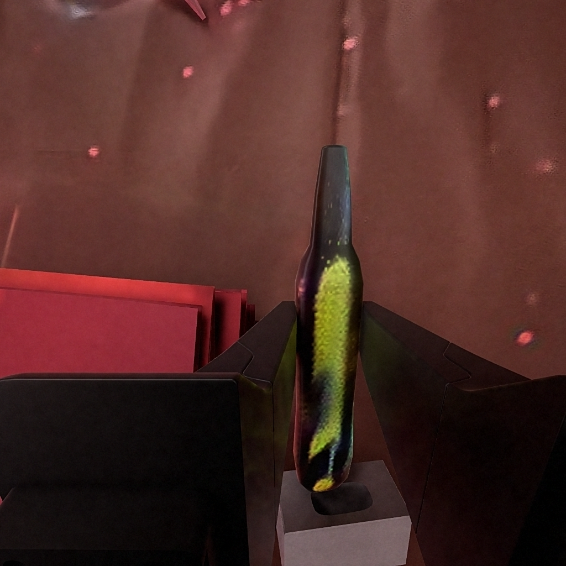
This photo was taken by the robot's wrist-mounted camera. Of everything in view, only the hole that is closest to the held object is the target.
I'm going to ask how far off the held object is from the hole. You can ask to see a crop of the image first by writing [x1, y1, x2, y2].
[220, 260, 470, 510]
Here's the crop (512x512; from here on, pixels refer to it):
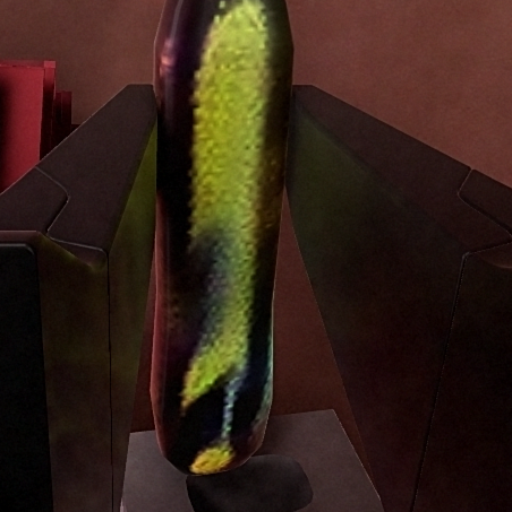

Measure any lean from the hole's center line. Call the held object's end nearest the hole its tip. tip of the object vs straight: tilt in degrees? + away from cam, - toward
+2.6°

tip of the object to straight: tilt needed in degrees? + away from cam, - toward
-2.6°

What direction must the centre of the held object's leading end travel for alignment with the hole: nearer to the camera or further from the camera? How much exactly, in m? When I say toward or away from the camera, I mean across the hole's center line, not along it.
0.0002 m nearer

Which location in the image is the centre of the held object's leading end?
(207, 463)

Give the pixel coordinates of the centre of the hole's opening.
(248, 486)

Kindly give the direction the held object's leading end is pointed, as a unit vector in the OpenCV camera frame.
[0.01, 0.93, 0.36]

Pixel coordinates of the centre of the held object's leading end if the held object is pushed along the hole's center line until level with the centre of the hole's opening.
(207, 479)
